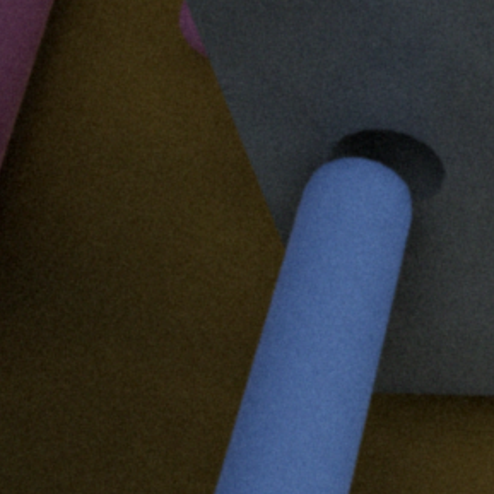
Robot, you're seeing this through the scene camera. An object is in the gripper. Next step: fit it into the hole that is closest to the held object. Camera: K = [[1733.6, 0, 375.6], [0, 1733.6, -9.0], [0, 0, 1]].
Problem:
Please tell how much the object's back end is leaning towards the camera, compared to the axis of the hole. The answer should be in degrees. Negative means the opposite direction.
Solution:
0.4
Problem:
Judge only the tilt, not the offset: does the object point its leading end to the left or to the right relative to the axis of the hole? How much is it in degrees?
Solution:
Right, 1.0 deg
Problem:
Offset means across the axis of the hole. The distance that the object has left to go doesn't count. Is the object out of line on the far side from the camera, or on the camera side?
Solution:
On the far side from the camera, 1.2 mm.
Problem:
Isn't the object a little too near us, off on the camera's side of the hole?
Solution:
No
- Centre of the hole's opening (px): (386, 167)
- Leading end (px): (362, 186)
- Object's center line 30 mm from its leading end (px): (304, 408)
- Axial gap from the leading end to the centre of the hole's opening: 2.5 mm
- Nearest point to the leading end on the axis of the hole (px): (383, 184)
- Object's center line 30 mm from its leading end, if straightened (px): (309, 410)
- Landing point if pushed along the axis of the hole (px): (365, 170)
